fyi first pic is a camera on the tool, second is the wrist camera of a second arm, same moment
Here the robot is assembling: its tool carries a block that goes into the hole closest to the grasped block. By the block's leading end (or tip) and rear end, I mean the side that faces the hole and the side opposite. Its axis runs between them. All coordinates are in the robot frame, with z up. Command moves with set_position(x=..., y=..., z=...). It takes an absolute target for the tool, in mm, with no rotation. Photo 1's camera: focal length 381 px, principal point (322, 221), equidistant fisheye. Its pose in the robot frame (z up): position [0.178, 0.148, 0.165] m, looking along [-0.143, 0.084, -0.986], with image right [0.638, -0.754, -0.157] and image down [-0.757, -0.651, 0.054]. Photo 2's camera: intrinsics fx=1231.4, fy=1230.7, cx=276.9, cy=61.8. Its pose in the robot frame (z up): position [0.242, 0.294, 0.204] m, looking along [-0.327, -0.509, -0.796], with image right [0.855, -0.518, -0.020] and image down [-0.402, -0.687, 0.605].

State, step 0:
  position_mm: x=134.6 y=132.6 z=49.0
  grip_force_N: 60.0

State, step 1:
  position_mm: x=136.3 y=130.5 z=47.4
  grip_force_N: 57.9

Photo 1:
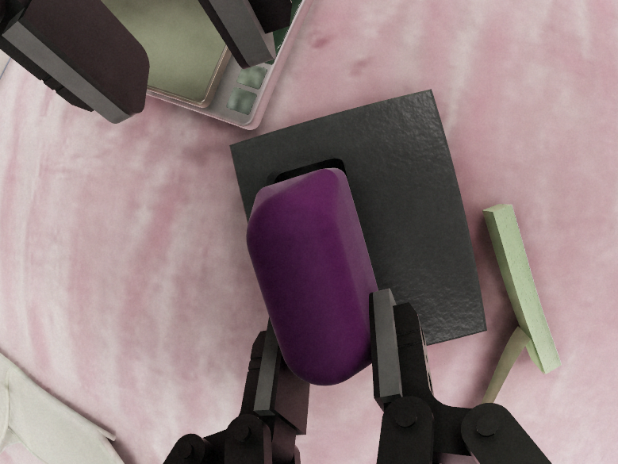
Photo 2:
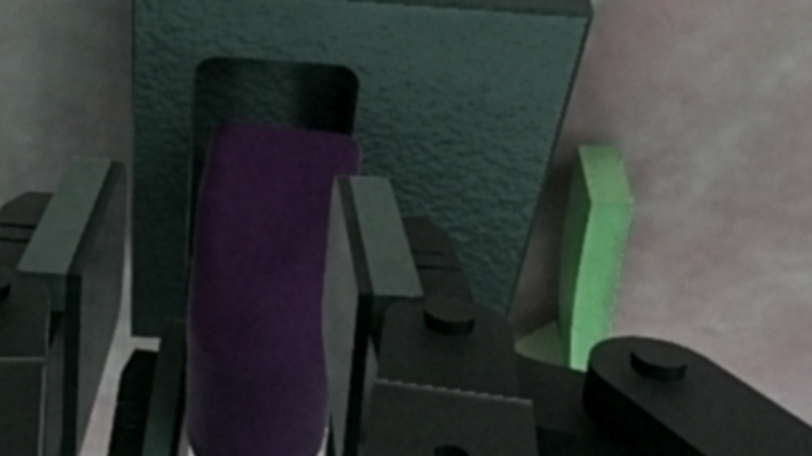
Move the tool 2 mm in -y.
set_position(x=136.3, y=128.5, z=47.4)
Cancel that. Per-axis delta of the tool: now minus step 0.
x=1.7 y=-2.1 z=-1.6
